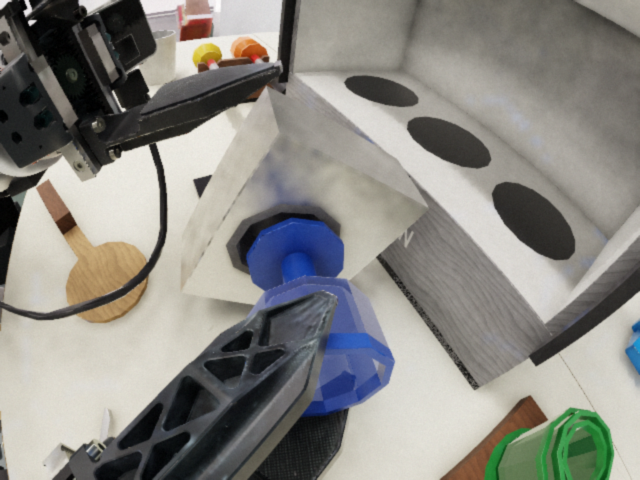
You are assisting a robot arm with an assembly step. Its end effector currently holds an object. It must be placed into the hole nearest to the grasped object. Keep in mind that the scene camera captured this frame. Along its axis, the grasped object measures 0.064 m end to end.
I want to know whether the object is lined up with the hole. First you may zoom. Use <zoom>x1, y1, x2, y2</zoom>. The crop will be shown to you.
<zoom>120, 160, 440, 480</zoom>
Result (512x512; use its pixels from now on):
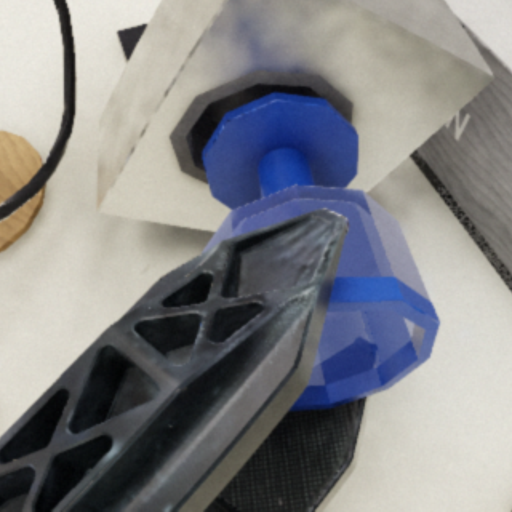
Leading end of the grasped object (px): (281, 158)
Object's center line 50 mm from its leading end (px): (314, 308)
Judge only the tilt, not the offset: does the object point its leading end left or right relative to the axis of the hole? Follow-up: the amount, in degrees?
Right, 1°
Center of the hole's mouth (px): (264, 138)
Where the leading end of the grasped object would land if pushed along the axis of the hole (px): (276, 136)
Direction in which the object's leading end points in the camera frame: [-0.19, -0.58, 0.79]
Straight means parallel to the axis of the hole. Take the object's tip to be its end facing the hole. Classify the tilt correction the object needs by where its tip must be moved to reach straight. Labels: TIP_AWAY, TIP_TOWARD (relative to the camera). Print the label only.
TIP_TOWARD
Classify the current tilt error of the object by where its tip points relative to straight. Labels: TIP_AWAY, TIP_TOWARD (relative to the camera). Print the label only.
TIP_AWAY
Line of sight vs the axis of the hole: 52°
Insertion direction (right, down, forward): [-0.24, -0.76, 0.61]
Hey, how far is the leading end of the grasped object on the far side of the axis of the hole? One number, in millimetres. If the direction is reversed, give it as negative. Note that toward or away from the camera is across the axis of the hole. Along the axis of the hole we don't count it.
0
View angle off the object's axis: 40°
